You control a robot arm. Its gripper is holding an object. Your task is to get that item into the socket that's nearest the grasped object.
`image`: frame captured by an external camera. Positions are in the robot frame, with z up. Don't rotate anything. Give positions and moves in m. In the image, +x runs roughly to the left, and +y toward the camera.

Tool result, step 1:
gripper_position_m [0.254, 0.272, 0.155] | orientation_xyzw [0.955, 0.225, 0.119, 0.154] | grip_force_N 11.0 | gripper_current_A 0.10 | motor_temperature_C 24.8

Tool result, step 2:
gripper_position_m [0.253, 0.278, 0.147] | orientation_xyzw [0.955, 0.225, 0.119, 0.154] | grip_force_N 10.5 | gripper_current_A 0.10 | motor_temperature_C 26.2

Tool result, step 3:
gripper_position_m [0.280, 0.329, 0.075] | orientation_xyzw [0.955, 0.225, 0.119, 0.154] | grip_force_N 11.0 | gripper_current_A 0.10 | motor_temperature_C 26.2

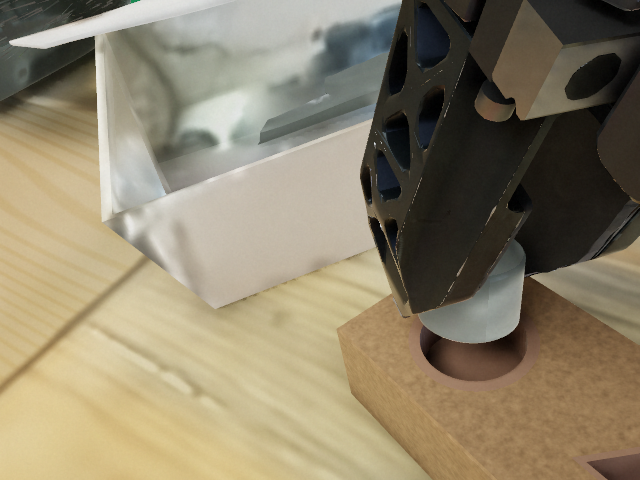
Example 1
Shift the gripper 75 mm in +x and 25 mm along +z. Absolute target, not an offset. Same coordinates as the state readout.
[0.355, 0.329, 0.100]

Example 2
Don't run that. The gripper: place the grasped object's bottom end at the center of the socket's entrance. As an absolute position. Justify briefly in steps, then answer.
Now at [0.280, 0.329, 0.075]
Move by [-0.001, 0.002, -0.006]
x: 0.280 - 0.001 = 0.279
y: 0.329 + 0.002 = 0.331
z: 0.075 - 0.006 = 0.069
=> [0.279, 0.331, 0.069]

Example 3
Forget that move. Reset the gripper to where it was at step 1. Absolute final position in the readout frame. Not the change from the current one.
[0.254, 0.272, 0.155]
